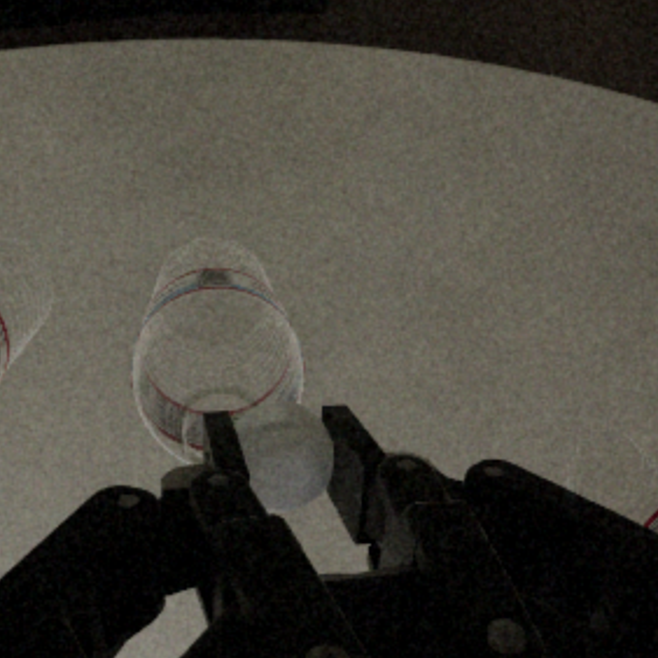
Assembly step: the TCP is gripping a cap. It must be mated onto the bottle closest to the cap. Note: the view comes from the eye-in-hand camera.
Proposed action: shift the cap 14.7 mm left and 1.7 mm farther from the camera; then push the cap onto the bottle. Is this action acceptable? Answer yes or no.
No. Tilt the cap's back end 4.6° left, pivoting on its leading end. Then make that move, and guide it straight on.

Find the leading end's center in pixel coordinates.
(276, 448)

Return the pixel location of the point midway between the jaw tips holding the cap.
(273, 440)

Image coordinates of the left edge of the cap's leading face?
(225, 458)

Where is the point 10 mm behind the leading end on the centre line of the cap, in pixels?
(284, 466)

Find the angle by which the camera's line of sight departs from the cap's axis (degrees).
30.3°

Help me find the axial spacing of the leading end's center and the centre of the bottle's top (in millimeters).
9.4 mm

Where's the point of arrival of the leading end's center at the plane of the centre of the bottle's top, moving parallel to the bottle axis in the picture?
(273, 432)

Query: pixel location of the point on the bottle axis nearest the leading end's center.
(223, 462)
